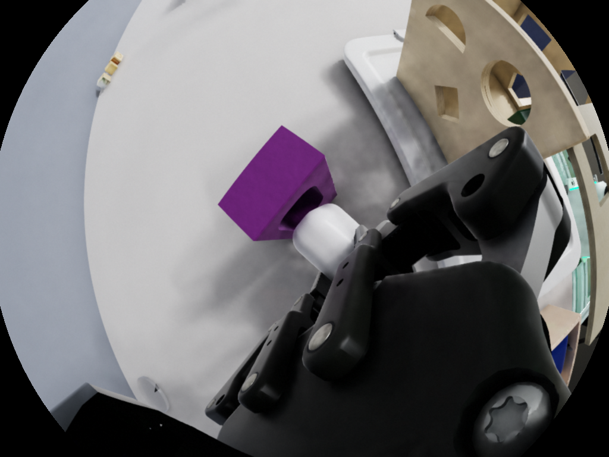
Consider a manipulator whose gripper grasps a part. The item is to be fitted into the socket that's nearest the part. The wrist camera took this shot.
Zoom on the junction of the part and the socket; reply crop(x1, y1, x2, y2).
crop(260, 180, 370, 290)
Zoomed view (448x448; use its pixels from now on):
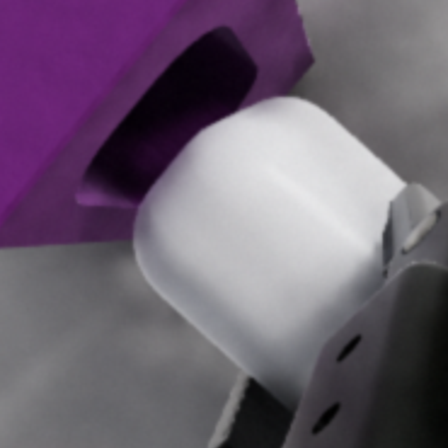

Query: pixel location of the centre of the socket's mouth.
(178, 128)

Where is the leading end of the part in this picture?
(198, 148)

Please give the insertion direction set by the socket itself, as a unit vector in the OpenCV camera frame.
[-0.74, -0.65, 0.17]

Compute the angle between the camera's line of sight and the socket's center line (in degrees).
77

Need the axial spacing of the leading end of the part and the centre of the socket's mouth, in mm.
4

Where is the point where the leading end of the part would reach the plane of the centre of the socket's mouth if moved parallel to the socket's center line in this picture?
(180, 132)

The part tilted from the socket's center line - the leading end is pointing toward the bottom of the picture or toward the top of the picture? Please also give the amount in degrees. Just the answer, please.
1° up

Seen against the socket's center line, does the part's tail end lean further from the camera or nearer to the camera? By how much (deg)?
5° further

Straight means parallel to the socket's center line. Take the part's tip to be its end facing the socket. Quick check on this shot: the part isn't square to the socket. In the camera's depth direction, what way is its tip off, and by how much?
Toward the camera, 5°

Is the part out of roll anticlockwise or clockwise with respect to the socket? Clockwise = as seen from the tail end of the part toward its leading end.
Anticlockwise
